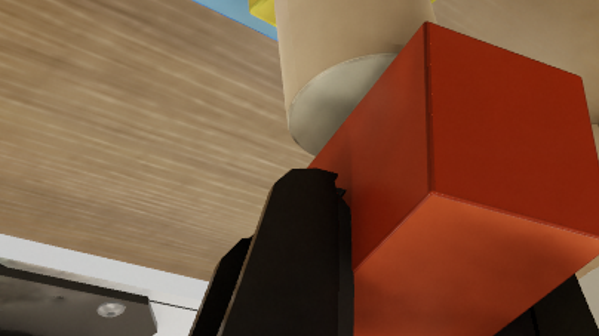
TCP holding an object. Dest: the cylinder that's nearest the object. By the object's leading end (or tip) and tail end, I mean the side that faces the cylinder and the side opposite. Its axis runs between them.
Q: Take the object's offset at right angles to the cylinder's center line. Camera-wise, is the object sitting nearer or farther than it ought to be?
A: farther
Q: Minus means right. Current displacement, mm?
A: -5 mm
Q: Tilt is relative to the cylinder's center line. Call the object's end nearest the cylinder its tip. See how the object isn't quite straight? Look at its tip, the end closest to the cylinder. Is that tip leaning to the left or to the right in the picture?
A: Right
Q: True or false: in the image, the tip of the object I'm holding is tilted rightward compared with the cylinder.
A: True
